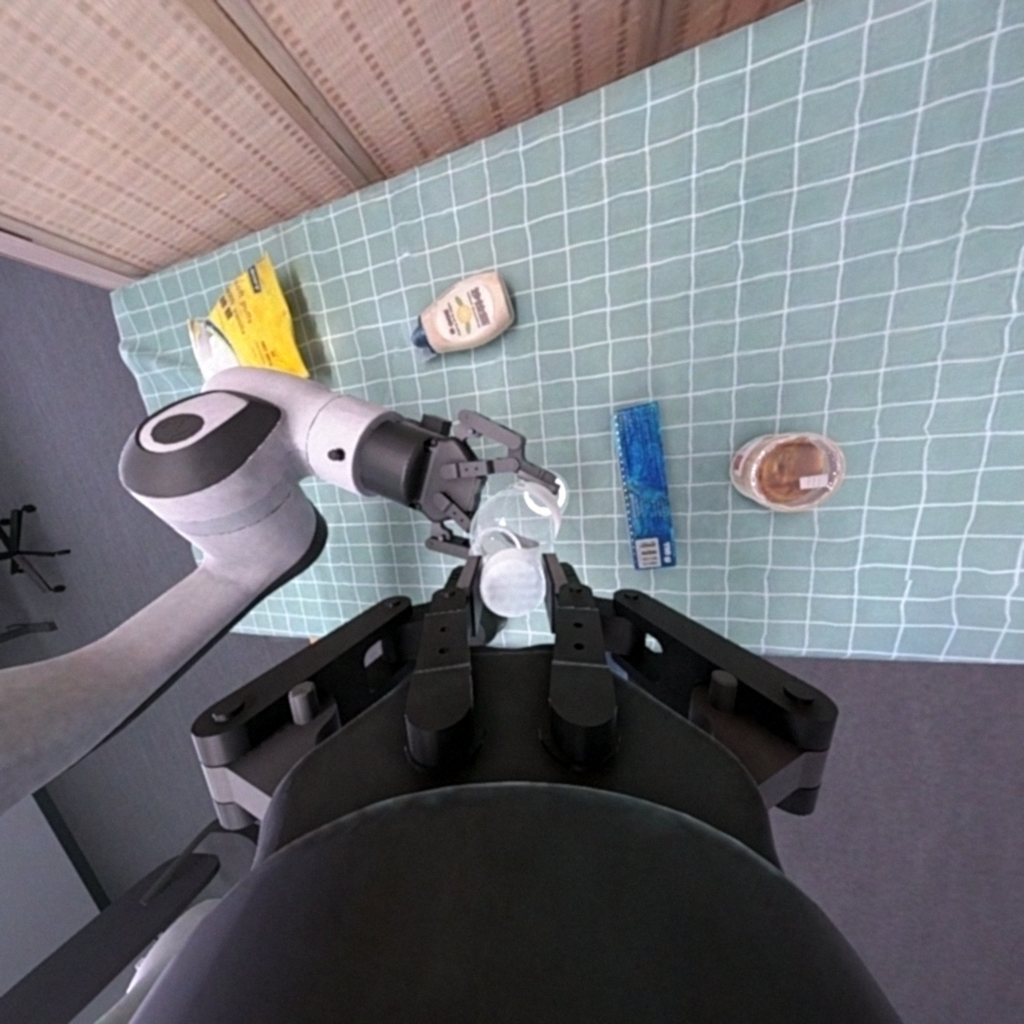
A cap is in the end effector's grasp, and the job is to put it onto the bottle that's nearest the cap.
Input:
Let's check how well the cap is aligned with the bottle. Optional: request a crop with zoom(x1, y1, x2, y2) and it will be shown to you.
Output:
zoom(400, 520, 580, 700)
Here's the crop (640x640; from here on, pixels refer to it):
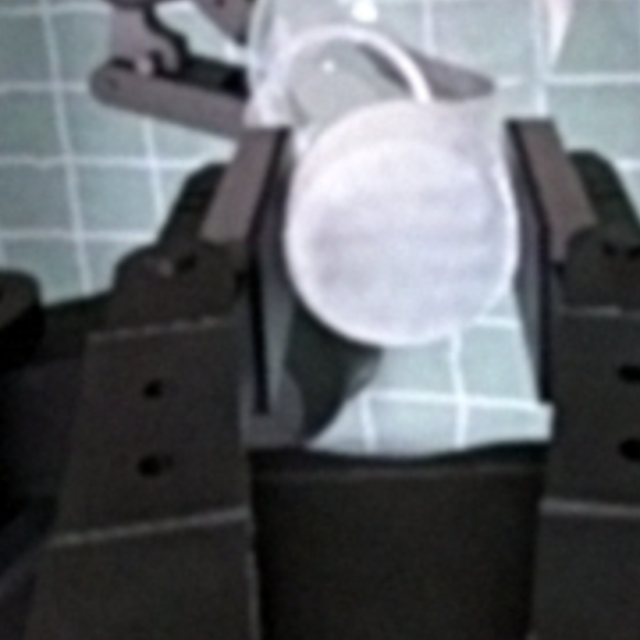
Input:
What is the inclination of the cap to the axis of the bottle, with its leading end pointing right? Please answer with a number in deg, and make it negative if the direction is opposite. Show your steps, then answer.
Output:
Leading end at [400, 197]
10 mm back along its center line: [401, 234]
If it were straight, that would be at [381, 228]
The difference has a component of 19.5 px right
At about 7.43 px/mm, that's 19.5 / 7.43 = 2.6 mm
Its back end leans asin(2.6 / 10) = 15° that way, so its leading end points left
Final answer: -15
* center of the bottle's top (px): [319, 141]
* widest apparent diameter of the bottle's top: 164 px
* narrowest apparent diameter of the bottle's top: 144 px
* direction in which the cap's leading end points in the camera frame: [-0.01, -0.30, 0.95]
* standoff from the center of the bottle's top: 19.4 mm
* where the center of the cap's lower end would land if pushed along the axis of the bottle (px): [431, 145]
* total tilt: 16°
